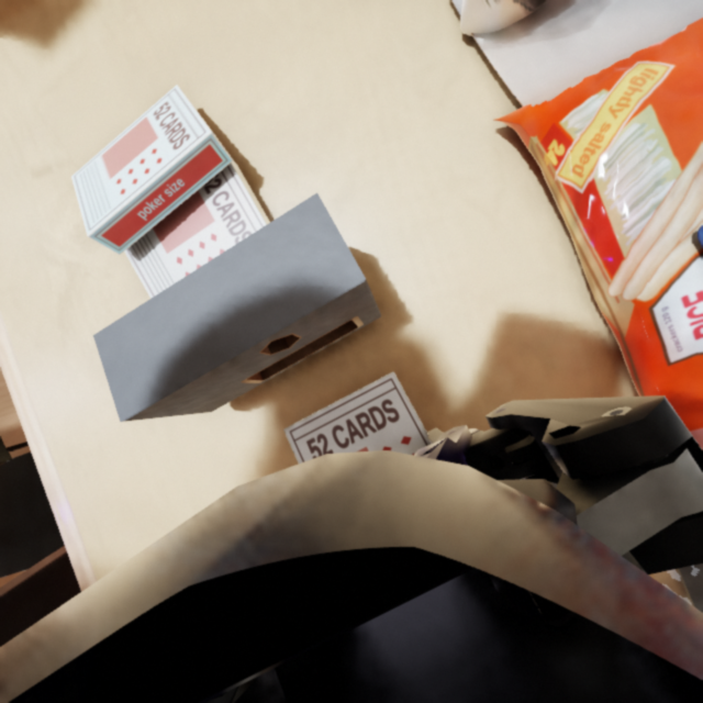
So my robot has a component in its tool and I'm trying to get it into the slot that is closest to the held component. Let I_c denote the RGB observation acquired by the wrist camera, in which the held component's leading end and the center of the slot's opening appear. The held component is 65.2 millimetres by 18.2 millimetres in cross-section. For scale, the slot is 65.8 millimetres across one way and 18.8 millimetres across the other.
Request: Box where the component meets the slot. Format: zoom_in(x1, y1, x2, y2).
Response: zoom_in(200, 280, 420, 500)
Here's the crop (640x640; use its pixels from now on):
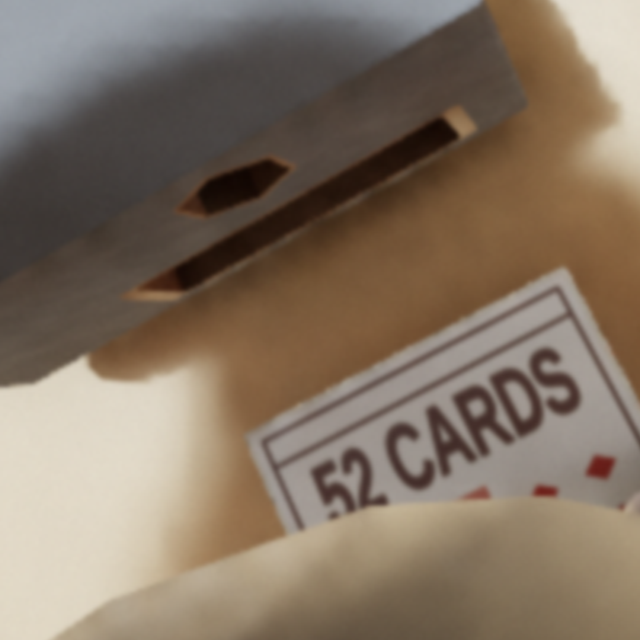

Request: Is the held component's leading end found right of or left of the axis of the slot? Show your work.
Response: Leading end at [409, 350], slot at [303, 211]
Gap along the axis ≈ 32.7 mm
Pushed straight in, it lands at [335, 199]
Its miss has a component of 34.2 px right
Scale that way ≈ 5.2 px/mm
Offset = 34.2 / 5.2 = 6.6 mm
Final answer: Right

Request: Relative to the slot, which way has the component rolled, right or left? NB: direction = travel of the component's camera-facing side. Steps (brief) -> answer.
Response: Across its leading end, its midline runs from [256, 430] to [563, 270]
Matched to the slot, that would run from [263, 428] to [563, 268]
So it's rolled about 6° right
Final answer: Right

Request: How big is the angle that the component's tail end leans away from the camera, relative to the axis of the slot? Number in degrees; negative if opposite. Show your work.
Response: If it were straight, the component would be seen about 85° from end-on
It's seen about 86° from end-on
Its tail end leans 86 - 85 = 1° away from the camera, so its leading end points toward the camera
Final answer: 1

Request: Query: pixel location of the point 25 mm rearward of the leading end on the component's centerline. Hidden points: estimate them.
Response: [470, 474]

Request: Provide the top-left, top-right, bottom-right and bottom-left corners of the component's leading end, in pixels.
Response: [240, 435], [564, 265], [562, 274], [271, 426]

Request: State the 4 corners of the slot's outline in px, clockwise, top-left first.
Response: [134, 289], [442, 115], [461, 137], [184, 292]

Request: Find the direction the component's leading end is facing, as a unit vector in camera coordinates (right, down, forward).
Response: [-0.45, -0.87, 0.19]

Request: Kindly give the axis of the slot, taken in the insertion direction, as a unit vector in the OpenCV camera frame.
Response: [-0.45, -0.87, 0.21]

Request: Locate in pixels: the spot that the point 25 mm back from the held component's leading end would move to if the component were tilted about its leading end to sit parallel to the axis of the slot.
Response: [470, 474]

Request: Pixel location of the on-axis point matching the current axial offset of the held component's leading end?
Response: [377, 365]
